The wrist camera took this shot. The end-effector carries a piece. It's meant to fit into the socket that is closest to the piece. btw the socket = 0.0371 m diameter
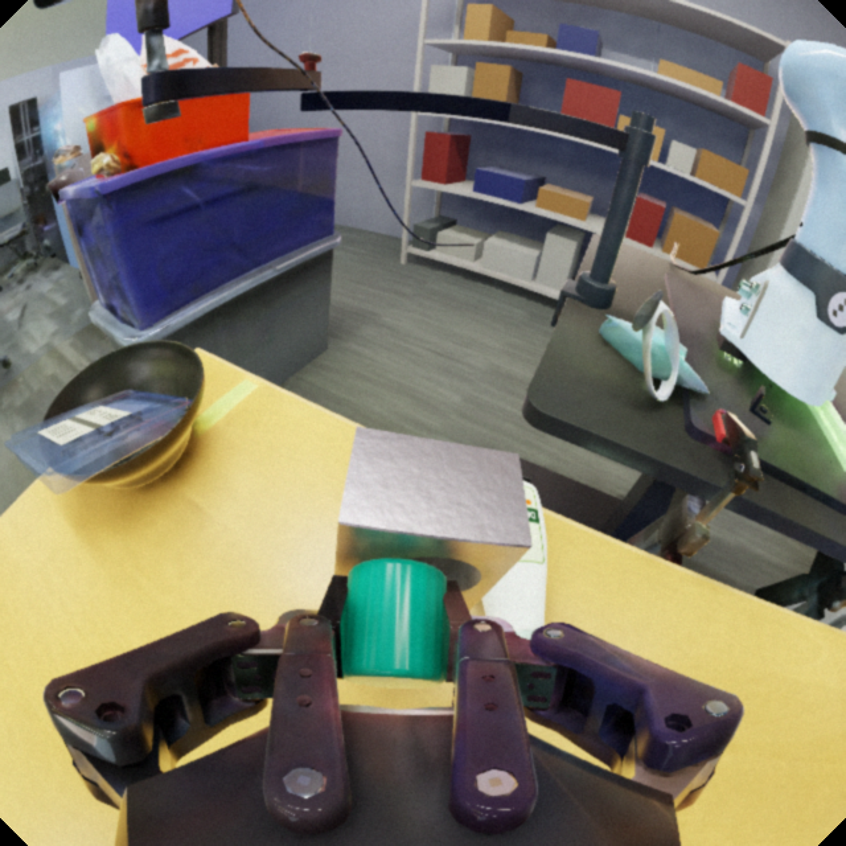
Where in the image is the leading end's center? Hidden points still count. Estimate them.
(397, 576)
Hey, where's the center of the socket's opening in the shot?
(431, 578)
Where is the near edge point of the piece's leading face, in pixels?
(396, 556)
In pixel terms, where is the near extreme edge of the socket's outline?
(434, 556)
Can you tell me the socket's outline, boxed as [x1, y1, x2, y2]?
[381, 556, 481, 595]
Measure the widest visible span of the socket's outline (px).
100
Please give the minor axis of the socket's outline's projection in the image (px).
38
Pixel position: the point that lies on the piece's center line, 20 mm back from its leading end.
(394, 630)
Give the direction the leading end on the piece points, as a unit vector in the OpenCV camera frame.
[0.02, -0.71, 0.70]
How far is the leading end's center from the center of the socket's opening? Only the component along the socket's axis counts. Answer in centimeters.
0.3 cm
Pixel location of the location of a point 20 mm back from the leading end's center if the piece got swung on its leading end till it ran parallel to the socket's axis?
(393, 630)
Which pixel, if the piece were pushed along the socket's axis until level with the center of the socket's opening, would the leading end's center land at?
(398, 568)
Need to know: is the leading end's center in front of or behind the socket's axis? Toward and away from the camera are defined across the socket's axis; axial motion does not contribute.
in front
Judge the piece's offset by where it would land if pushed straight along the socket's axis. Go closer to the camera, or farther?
Farther.
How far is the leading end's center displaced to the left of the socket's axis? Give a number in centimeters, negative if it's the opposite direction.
1.2
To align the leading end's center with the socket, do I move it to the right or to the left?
right
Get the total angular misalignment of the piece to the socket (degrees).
1
